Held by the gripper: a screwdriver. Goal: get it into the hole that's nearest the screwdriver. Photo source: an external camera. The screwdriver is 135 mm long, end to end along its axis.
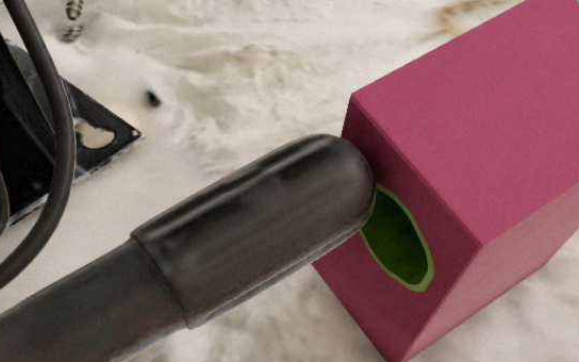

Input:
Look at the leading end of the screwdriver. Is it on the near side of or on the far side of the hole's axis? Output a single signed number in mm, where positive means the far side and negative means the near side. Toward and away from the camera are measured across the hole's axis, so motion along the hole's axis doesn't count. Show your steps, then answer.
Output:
Leading end at (359, 167), hole at (389, 235)
Gap along the axis ≈ 2.1 mm
Pushed straight in, it lands at (368, 161)
Its miss has a component of 19.9 px to the near side
Scale that way ≈ 2.29 px/mm
Offset = 19.9 / 2.29 = 8.7 mm
=> -8.7
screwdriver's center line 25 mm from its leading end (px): (246, 234)
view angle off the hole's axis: 65°
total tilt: 2°
